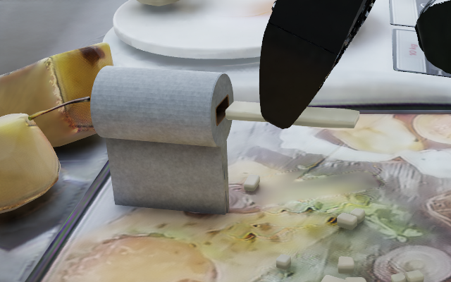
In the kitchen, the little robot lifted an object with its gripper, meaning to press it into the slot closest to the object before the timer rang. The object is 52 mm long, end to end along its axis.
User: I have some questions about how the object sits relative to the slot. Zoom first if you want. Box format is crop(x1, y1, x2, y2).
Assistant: crop(180, 50, 330, 200)
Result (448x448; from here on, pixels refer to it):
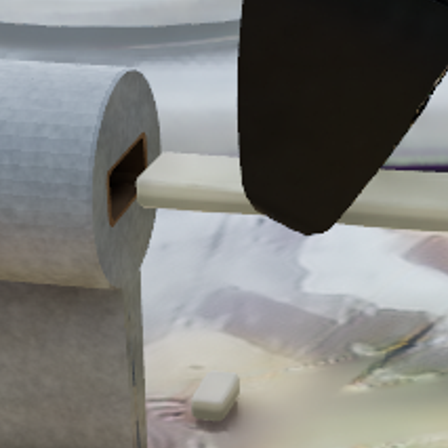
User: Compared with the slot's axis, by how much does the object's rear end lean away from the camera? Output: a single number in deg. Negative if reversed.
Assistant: -1
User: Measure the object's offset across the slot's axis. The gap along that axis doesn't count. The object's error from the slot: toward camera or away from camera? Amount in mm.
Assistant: Away from camera, 1.6 mm.
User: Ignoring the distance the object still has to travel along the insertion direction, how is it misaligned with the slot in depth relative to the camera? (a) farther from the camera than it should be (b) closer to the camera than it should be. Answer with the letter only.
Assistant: a
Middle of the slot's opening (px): (127, 178)
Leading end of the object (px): (147, 178)
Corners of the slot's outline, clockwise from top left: (143, 134), (145, 182), (111, 223), (108, 174)
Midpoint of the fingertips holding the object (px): (296, 203)
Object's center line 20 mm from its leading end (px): (290, 190)
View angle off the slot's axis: 72 degrees
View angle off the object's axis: 72 degrees
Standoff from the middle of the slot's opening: 0.0023 m
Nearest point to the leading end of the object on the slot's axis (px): (143, 180)
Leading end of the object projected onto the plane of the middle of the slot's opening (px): (131, 177)
